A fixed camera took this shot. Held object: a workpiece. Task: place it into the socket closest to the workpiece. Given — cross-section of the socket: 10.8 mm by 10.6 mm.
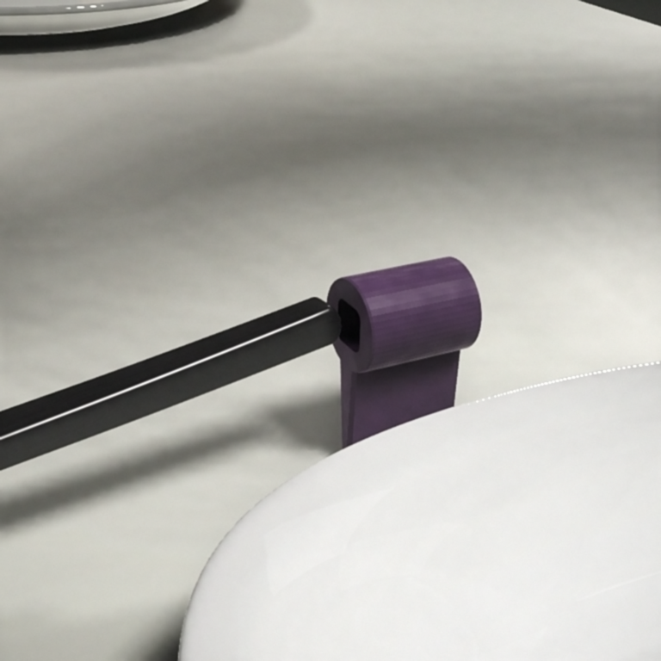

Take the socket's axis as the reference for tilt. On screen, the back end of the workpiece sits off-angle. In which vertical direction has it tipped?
Down

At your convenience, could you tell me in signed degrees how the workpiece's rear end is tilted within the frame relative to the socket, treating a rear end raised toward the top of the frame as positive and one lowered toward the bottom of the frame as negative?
-8°

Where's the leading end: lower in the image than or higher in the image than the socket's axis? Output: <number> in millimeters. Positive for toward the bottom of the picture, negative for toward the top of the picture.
-3

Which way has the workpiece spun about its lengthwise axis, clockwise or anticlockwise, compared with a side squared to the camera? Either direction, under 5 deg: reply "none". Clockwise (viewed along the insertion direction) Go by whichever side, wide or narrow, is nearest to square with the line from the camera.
Clockwise

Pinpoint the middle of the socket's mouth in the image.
(348, 325)

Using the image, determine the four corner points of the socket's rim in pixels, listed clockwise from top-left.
(338, 295), (360, 313), (359, 356), (337, 337)

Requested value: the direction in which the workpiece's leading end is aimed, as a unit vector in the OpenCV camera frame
[0.85, -0.33, 0.41]

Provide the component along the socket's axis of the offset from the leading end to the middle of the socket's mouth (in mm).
3 mm

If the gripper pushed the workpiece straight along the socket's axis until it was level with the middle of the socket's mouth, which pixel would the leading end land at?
(346, 313)
